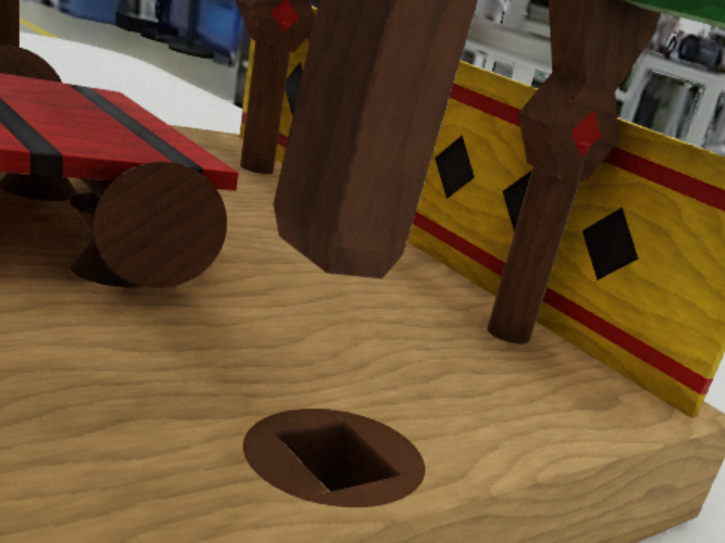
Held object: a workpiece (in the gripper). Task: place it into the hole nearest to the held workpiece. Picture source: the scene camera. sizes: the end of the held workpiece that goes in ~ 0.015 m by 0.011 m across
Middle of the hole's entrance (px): x=337, y=453
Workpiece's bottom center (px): x=330, y=258
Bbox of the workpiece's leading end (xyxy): [273, 235, 388, 281]
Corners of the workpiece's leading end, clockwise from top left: x=273, y=235, x=335, y=244, x=388, y=281, x=324, y=275
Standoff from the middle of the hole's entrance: 32.3 mm
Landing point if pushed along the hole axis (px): x=292, y=464
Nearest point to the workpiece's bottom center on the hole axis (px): x=378, y=257
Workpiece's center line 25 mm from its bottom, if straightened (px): x=367, y=55

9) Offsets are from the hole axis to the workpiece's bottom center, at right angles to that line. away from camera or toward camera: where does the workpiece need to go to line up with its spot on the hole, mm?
away from camera, 5.2 mm

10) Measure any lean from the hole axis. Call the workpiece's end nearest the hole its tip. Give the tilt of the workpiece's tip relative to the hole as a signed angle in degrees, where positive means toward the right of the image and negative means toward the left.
-4°

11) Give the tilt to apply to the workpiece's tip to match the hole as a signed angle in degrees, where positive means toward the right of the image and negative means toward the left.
+4°

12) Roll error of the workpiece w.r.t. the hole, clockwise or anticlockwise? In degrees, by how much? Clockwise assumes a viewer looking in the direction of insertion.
Clockwise, 1°
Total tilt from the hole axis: 5°
